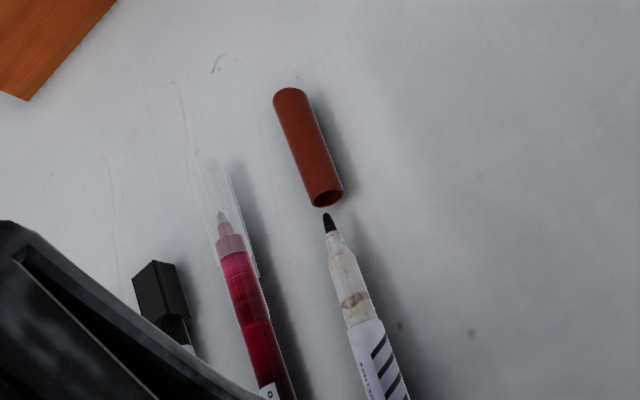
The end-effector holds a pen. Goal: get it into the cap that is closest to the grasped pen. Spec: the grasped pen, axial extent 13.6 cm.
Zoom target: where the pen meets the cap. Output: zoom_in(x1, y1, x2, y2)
zoom_in(260, 160, 390, 290)
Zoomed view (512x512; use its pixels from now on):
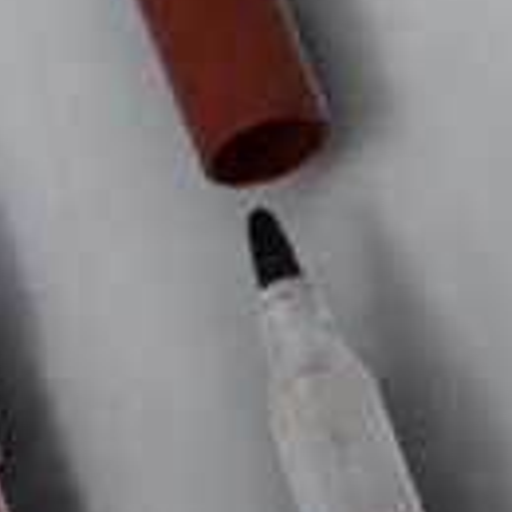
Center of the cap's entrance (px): (268, 151)
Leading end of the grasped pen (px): (256, 210)
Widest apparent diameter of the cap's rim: 117 px
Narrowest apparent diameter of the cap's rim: 53 px
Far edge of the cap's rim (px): (277, 176)
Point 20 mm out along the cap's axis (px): (354, 373)
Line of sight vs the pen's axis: 64°
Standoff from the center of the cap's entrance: 5.3 mm
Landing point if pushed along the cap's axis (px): (235, 153)
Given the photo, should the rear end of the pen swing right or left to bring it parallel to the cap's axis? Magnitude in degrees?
Right, 2°
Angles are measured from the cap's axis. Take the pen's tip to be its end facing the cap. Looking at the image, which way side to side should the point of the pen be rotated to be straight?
Left
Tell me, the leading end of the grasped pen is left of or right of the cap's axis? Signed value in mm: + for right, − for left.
-2.5
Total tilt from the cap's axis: 2°
